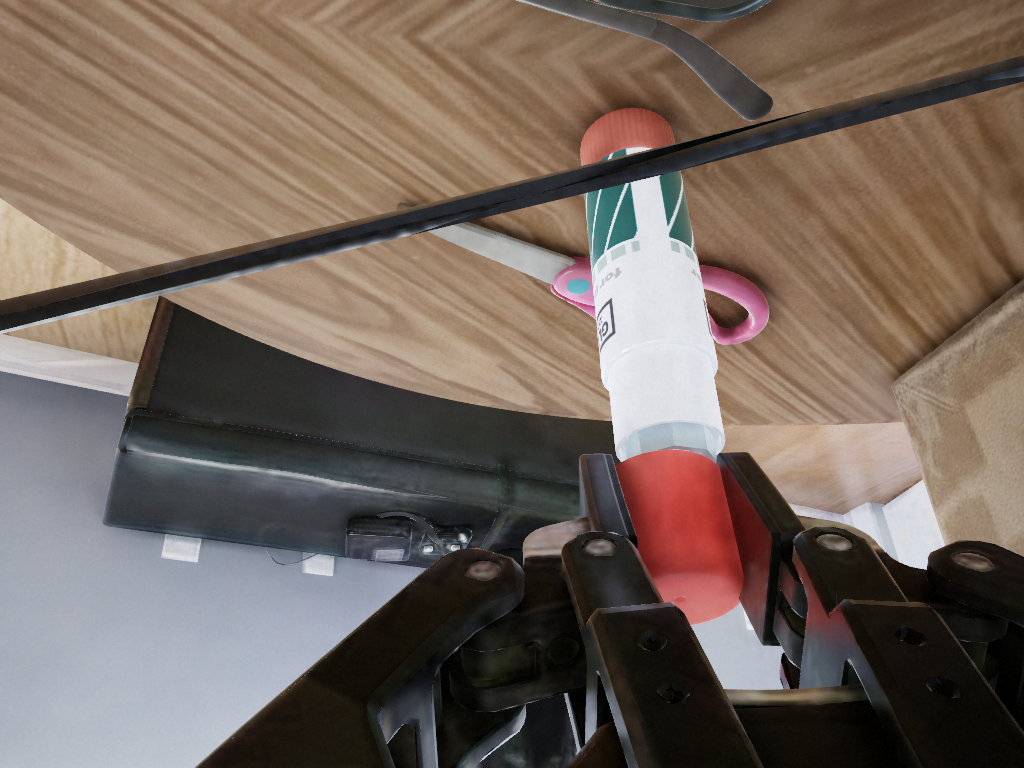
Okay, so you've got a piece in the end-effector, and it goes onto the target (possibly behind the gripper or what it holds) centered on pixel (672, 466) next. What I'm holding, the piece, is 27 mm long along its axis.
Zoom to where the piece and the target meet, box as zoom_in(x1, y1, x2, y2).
zoom_in(510, 410, 780, 680)
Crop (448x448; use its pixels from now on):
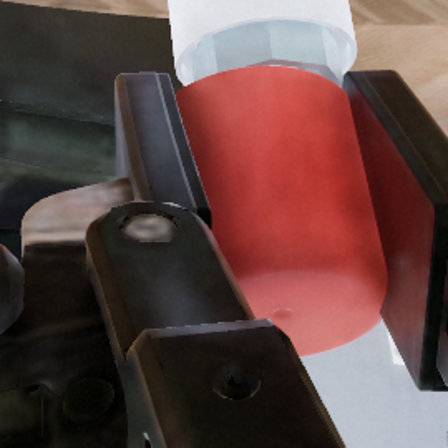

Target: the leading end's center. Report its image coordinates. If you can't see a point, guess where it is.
(250, 126)

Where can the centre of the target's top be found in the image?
(269, 93)

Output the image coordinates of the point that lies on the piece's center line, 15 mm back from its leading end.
(268, 228)

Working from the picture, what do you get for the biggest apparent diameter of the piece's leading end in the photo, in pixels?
206 px

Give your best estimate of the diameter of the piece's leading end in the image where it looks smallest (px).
115 px

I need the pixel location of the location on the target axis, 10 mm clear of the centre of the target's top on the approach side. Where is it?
(280, 165)

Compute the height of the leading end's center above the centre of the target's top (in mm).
3.0 mm

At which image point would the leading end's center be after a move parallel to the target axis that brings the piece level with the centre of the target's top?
(247, 105)

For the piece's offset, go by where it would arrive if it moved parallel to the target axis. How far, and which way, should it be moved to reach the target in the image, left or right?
3.0 mm right

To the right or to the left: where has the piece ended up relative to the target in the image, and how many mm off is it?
To the left, 3.0 mm

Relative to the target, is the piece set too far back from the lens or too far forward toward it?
Too far back from the lens, 2.7 mm.

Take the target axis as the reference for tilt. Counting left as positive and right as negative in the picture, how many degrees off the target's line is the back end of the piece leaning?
-1.9°

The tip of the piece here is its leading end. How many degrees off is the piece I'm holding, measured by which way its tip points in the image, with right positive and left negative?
-1.9°

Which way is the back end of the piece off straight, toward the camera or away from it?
Toward the camera, by 9.1°.
